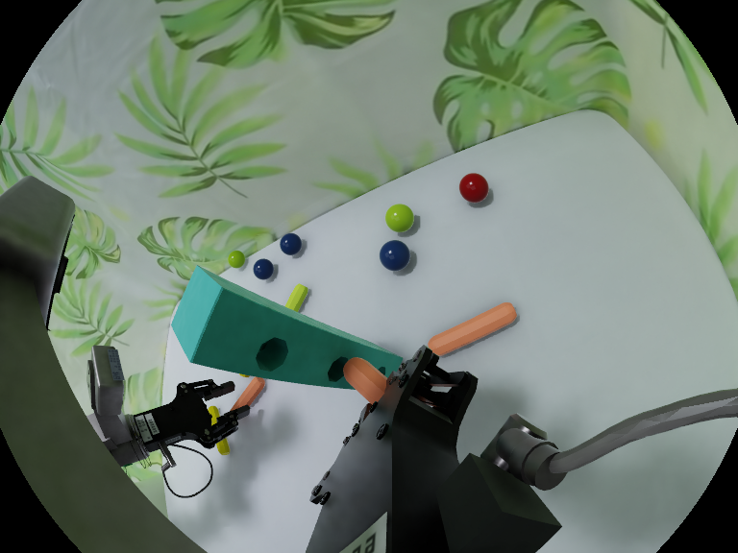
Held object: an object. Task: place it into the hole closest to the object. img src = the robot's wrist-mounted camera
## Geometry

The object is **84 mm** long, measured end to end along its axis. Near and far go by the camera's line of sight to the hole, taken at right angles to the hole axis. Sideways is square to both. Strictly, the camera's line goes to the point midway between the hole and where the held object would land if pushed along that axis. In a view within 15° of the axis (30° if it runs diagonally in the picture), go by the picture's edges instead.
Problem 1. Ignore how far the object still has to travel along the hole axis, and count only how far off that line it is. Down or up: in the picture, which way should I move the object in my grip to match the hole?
down
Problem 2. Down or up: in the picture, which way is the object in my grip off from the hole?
up
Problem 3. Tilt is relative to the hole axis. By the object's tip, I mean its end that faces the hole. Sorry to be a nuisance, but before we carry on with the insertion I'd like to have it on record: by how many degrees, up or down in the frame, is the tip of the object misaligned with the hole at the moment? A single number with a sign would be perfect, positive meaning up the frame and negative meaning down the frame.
+10°
